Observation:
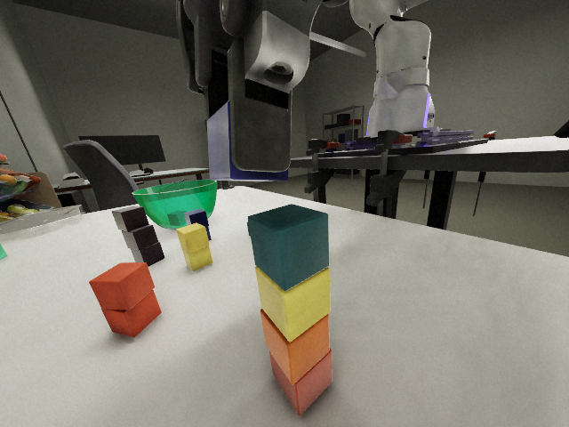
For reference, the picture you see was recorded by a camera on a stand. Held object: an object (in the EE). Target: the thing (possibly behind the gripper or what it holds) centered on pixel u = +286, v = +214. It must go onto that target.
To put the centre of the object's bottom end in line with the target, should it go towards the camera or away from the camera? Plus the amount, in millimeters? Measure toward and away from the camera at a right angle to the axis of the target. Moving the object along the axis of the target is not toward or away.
towards, 8 mm

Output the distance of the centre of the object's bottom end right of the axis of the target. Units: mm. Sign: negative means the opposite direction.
-15

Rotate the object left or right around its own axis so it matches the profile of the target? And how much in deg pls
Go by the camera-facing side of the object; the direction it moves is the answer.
left, 2°

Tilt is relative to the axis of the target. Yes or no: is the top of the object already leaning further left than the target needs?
no

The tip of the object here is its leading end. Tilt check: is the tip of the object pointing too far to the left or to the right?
left

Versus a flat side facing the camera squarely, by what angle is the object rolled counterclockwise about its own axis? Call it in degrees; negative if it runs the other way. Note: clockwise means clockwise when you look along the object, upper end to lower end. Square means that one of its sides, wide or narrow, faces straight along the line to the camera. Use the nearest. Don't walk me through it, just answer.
26

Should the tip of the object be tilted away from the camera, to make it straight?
Yes
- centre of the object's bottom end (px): [247, 180]
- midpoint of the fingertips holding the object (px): [246, 172]
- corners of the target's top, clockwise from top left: [246, 215], [291, 203], [329, 213], [277, 231]
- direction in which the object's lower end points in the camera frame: [-0.01, 0.99, 0.15]
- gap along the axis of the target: 15 mm
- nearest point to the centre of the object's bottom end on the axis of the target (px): [283, 179]
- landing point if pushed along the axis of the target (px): [252, 213]
